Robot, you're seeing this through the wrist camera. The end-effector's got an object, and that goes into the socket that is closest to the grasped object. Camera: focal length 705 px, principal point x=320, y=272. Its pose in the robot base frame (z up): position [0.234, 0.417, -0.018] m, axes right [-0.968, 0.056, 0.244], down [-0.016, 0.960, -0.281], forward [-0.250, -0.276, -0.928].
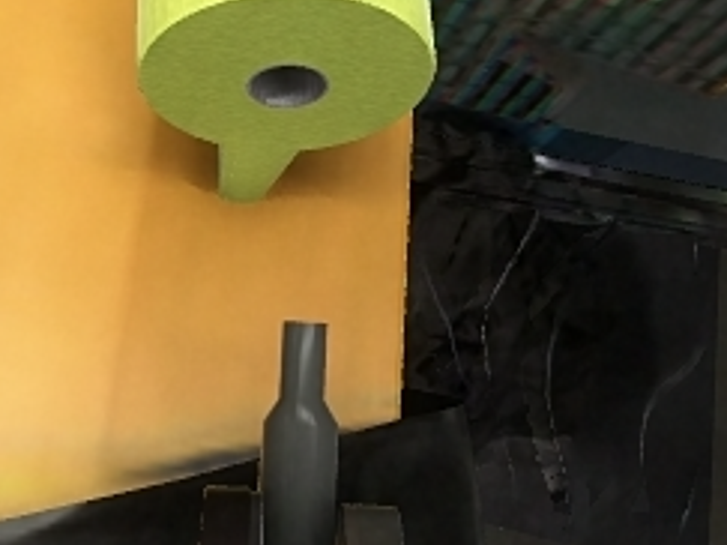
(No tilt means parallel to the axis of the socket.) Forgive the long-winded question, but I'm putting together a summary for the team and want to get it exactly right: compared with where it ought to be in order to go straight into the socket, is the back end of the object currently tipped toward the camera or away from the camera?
Away

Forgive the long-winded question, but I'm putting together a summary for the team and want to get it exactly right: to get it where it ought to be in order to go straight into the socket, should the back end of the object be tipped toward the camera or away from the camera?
Toward

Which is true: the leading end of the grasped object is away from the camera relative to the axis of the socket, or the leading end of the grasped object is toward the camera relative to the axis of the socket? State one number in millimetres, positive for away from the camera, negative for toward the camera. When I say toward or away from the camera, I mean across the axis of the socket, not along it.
-2

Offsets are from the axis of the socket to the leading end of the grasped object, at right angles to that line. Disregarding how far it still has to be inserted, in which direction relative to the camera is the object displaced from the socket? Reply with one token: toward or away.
toward

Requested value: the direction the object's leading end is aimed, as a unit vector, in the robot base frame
[-0.05, -0.98, 0.21]

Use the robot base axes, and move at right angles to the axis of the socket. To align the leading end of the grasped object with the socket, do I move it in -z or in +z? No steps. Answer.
-z

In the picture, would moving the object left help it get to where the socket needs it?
Yes

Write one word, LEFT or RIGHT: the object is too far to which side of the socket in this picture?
RIGHT

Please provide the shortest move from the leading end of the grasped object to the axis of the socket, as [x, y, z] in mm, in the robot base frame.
[0.2, 0.0, -2.5]

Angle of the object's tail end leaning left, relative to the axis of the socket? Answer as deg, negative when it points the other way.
+6

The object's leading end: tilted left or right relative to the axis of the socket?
Right

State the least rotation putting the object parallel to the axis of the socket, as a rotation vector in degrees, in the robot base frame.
[12, 0, 3]
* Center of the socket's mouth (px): x=288, y=87
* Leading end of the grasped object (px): x=305, y=322
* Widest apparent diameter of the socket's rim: 77 px
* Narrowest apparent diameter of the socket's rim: 41 px
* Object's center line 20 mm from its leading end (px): x=297, y=477
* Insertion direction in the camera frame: [-0.06, -0.96, 0.28]
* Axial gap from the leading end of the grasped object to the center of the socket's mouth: 36 mm
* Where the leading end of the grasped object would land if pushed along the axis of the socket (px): x=292, y=78
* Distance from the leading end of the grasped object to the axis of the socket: 3 mm
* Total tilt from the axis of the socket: 12 degrees
